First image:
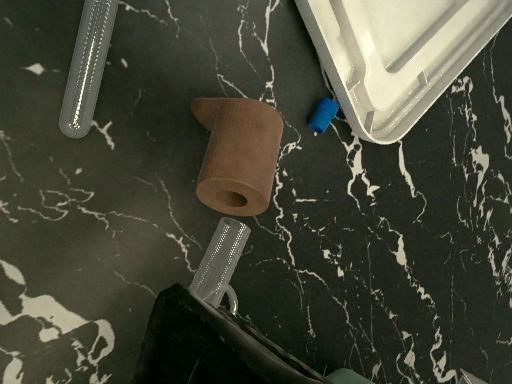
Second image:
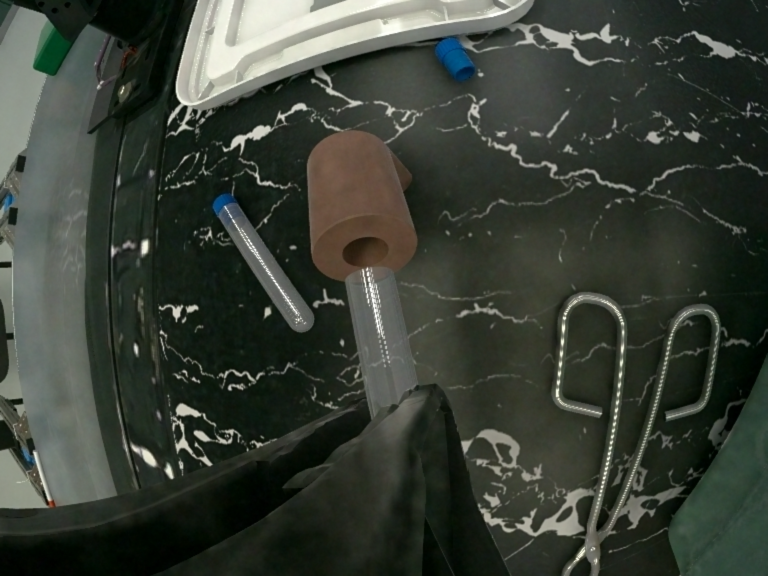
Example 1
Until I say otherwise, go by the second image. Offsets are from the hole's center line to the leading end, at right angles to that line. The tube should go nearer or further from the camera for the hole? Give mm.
Further, 4 mm.

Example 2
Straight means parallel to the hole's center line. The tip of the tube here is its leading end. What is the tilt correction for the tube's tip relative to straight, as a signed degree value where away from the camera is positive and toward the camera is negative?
+12.6°

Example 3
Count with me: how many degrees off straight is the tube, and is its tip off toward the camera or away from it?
12.6 degrees, toward the camera.
